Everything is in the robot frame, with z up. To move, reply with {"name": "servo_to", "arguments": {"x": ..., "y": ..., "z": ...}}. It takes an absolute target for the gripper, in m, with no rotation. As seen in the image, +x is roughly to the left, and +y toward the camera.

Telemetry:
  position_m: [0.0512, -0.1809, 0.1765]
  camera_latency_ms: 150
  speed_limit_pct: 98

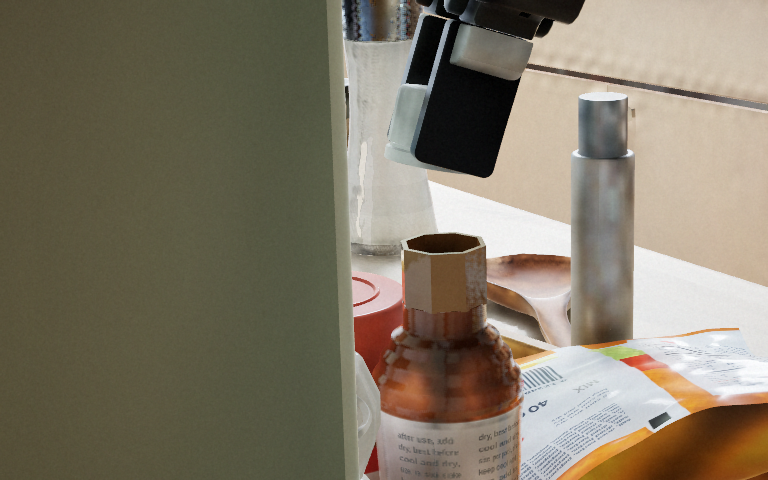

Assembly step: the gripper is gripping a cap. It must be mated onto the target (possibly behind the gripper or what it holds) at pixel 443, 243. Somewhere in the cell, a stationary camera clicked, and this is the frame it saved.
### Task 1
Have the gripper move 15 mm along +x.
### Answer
{"name": "servo_to", "arguments": {"x": 0.0662, "y": -0.1809, "z": 0.1765}}
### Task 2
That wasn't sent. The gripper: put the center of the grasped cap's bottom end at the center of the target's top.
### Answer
{"name": "servo_to", "arguments": {"x": 0.0501, "y": -0.1826, "z": 0.1542}}
